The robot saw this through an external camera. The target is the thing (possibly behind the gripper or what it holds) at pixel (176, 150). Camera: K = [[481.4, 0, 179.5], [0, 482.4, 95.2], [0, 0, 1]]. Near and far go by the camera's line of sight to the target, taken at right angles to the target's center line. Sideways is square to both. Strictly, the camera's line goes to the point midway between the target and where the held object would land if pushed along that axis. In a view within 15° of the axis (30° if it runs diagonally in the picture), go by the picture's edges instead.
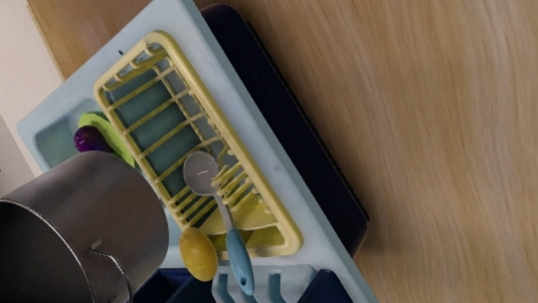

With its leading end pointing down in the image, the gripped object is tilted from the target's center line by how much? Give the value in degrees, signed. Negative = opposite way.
+1
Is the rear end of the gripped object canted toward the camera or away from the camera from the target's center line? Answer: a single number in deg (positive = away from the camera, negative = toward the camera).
-16
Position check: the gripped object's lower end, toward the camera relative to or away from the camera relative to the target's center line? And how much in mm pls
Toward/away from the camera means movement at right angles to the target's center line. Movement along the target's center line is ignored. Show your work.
Leading end at (113,212), target at (176,150)
Gap along the axis ≈ 79.8 mm
Pushed straight in, it lands at (191,150)
Its miss has a component of 12.3 px toward the camera
Scale that way ≈ 0.72 px/mm
Offset = 12.3 / 0.72 = 17.1 mm
Answer: 17.1 mm toward
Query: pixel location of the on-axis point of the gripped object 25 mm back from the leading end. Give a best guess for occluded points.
(88,232)
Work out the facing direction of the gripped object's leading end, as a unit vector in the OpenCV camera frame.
[0.52, -0.30, 0.80]
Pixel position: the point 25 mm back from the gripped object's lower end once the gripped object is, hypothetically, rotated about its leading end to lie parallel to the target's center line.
(84,236)
